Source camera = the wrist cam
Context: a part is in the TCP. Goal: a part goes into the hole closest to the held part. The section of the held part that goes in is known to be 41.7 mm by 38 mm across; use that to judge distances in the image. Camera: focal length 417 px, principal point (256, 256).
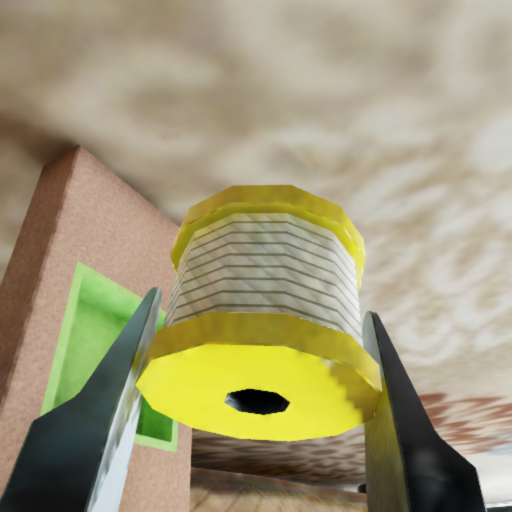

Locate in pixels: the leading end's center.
(187, 342)

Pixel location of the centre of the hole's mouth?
(128, 360)

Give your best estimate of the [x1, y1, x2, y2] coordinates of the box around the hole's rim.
[51, 272, 178, 442]

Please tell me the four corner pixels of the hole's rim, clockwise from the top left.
(83, 272), (178, 325), (171, 442), (51, 412)

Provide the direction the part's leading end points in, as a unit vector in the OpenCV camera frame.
[-0.82, 0.32, 0.47]

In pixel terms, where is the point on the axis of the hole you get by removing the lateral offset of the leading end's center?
(211, 333)

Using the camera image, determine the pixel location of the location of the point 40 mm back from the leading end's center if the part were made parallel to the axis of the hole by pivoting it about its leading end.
(336, 295)

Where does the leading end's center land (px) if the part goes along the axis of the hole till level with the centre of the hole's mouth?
(99, 369)

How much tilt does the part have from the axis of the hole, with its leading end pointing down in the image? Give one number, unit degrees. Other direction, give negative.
-1

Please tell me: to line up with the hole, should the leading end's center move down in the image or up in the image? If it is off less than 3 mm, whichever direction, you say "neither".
neither

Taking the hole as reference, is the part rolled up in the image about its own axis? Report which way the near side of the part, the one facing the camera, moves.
yes

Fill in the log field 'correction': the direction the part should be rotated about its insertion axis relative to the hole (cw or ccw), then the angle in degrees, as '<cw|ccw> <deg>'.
ccw 8

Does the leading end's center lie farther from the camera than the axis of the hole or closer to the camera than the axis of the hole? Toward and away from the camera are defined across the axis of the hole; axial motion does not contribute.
closer

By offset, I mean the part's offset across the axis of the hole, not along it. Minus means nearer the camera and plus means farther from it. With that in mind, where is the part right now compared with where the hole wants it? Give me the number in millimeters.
-12 mm

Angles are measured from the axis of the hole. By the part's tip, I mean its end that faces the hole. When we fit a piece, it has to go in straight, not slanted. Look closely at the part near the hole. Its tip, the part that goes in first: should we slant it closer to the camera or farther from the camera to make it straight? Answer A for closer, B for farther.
A

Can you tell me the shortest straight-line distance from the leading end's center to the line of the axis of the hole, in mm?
12 mm
